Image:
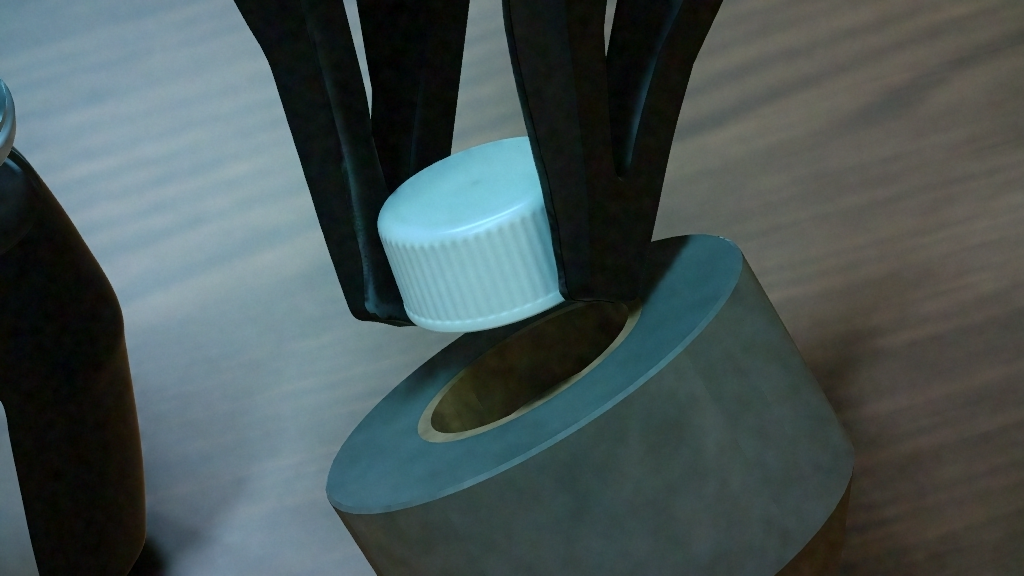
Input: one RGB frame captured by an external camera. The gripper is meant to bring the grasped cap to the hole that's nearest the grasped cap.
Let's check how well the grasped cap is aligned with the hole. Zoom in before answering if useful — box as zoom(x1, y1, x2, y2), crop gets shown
zoom(370, 50, 850, 530)
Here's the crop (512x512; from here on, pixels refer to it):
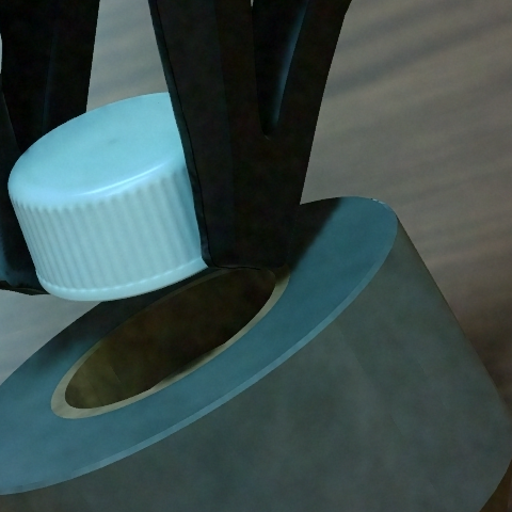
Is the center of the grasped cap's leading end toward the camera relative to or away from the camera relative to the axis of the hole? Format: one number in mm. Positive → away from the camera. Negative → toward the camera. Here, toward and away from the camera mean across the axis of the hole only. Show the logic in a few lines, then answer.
Leading end at [149, 242], hole at [169, 337]
Gap along the axis ≈ 10.8 mm
Pushed straight in, it lands at [191, 310]
Its miss has a component of 11.3 px away from the camera
Scale that way ≈ 2.18 px/mm
Offset = 11.3 / 2.18 = 5.2 mm
Answer: 5.2
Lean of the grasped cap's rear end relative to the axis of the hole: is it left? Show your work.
Leading end at [149, 242]
10 mm back along its center line: [125, 175]
If it were straight, that would be at [111, 178]
The difference has a component of 14.0 px right
At about 7.73 px/mm, that's 14.0 / 7.73 = 1.8 mm
Its rear end leans asin(1.8 / 10) = 10° that way, so its leading end points left
Answer: No
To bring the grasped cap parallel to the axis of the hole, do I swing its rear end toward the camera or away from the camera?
Away
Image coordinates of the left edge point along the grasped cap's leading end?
[41, 286]
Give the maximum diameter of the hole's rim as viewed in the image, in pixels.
244 px
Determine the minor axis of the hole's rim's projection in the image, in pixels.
70 px
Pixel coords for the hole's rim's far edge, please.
[152, 308]
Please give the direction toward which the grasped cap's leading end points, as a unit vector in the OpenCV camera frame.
[0.31, 0.86, 0.40]
